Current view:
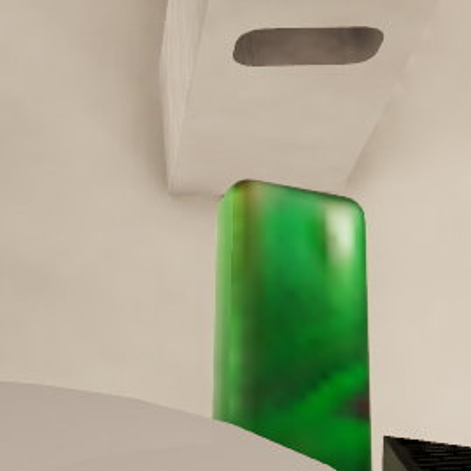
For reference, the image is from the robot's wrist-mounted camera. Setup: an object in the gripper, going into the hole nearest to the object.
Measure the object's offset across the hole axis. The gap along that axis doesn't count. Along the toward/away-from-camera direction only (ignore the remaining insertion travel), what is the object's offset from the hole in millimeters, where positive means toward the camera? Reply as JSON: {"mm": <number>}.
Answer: {"mm": -3.0}

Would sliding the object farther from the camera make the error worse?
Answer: Yes

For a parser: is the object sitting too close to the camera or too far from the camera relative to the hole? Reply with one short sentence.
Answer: It is too far from the camera.

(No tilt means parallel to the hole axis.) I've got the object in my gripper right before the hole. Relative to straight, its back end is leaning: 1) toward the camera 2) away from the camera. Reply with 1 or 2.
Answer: 1

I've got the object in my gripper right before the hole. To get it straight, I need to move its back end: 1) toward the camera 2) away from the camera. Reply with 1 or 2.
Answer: 2

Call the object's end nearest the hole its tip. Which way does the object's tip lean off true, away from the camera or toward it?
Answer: Away

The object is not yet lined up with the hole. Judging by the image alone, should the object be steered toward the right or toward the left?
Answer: Toward the right

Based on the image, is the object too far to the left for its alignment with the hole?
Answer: Yes

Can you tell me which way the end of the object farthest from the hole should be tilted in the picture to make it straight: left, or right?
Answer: Right

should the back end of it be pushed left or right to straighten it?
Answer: right

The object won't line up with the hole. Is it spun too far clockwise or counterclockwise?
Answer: It's spun 11° too far clockwise.

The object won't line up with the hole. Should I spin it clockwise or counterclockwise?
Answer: Spin it 11° counterclockwise.

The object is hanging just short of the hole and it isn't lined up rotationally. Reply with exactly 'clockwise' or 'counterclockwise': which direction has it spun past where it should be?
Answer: clockwise
